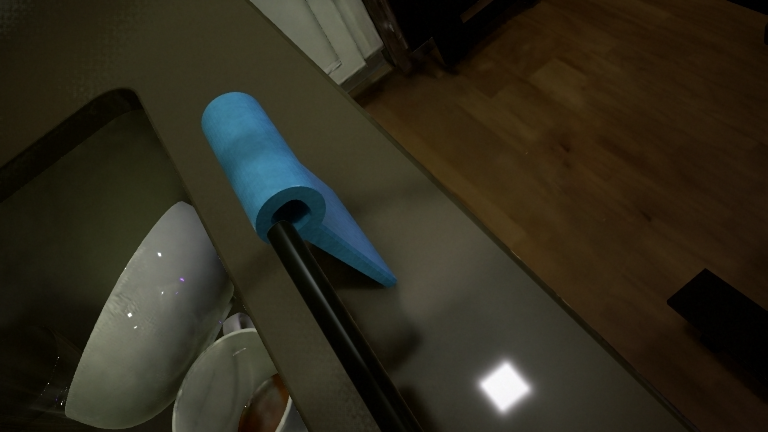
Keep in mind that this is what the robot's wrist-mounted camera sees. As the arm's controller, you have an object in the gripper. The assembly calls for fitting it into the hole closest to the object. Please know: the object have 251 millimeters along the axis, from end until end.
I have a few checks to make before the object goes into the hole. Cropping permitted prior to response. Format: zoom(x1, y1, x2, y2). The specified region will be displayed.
zoom(180, 150, 320, 290)
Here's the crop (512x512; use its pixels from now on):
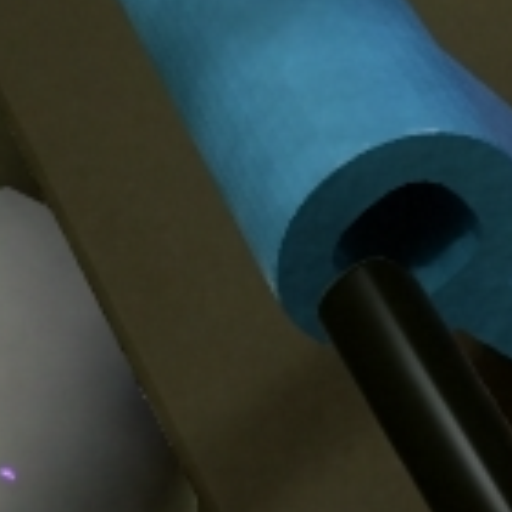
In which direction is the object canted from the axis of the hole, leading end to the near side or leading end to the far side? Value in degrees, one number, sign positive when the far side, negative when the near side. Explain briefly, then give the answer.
If it were straight, the object would be seen about 44° from end-on
It's seen about 50° from end-on
Its back end leans 50 - 44 = 6° to the far side, so its leading end points to the near side
Answer: -6
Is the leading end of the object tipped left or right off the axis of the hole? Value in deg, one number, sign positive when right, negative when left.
-1
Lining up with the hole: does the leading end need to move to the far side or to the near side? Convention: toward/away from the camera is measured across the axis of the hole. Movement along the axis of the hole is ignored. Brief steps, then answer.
Leading end at (361, 289), hole at (408, 246)
Gap along the axis ≈ 8.7 mm
Pushed straight in, it lands at (324, 225)
Its miss has a component of 59.6 px to the near side
Scale that way ≈ 9.1 px/mm
Offset = 59.6 / 9.1 = 6.5 mm
Answer: Far side
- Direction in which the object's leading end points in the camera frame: [-0.50, -0.64, 0.59]
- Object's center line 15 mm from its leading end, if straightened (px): (431, 412)
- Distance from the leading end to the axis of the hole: 8.2 mm
